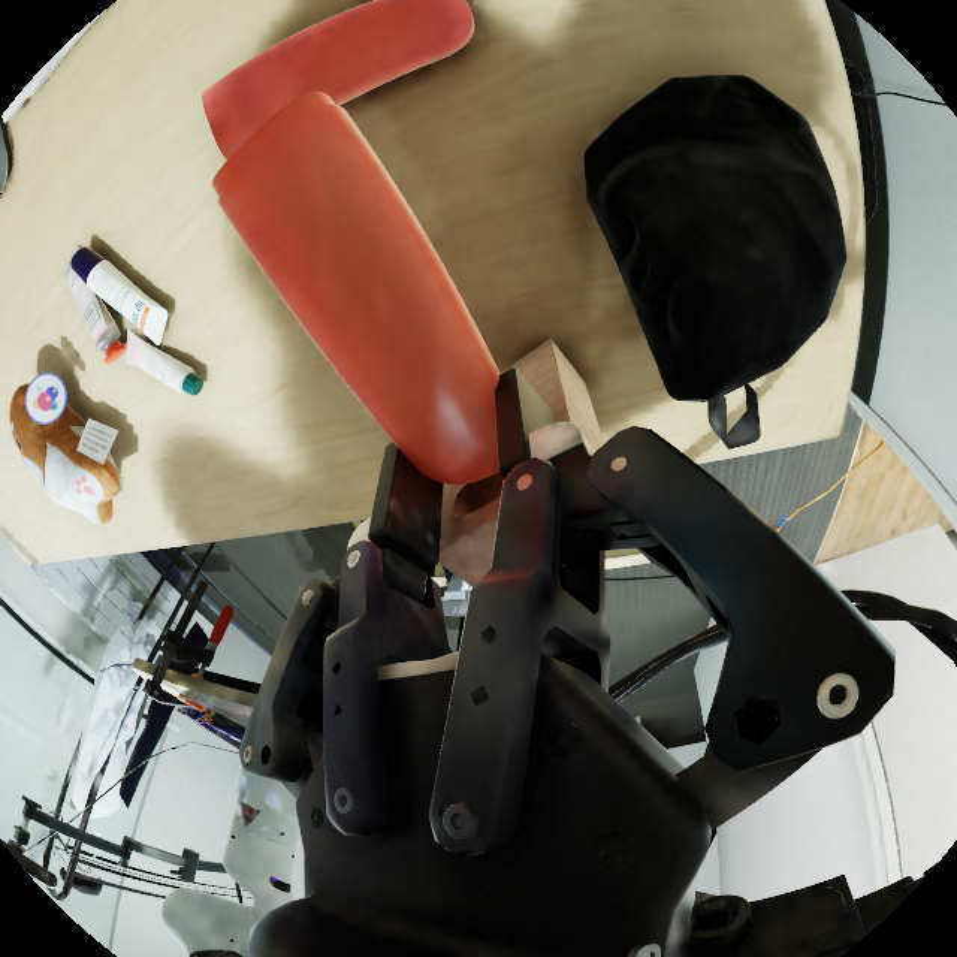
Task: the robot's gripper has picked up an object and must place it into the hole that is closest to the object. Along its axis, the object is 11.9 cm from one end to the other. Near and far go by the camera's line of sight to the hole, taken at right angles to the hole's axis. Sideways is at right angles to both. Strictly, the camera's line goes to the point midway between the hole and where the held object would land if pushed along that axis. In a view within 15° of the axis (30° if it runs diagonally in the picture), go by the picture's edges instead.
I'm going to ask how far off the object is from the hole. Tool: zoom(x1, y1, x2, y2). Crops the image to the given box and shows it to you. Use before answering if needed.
zoom(110, 190, 690, 770)
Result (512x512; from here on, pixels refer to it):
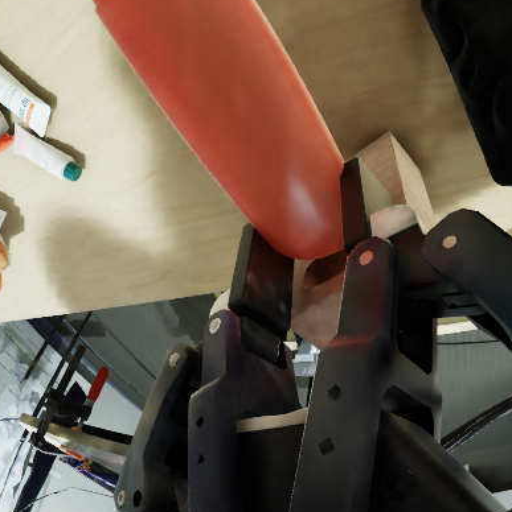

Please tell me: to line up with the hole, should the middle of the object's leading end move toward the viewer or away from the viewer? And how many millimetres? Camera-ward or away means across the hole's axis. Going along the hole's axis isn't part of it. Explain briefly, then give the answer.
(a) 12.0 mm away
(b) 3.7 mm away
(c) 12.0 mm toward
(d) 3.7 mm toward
Leading end at [332, 248], hole at [340, 256]
Gap along the axis ≈ 2.4 mm
Pushed straight in, it lands at [337, 252]
Its miss has a component of 5.0 px away from the viewer
Scale that way ≈ 1.34 px/mm
Offset = 5.0 / 1.34 = 3.7 mm
Answer: d

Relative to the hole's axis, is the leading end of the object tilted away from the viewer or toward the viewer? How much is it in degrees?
2 degrees away

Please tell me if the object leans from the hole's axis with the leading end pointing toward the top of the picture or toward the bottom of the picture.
down

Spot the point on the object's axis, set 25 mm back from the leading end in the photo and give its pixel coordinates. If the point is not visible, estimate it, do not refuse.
[295, 191]

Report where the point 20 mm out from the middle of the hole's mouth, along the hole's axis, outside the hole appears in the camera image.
[301, 219]

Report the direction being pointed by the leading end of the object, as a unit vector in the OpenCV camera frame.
[0.49, 0.73, 0.47]

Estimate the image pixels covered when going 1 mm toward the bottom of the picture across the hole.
2.9
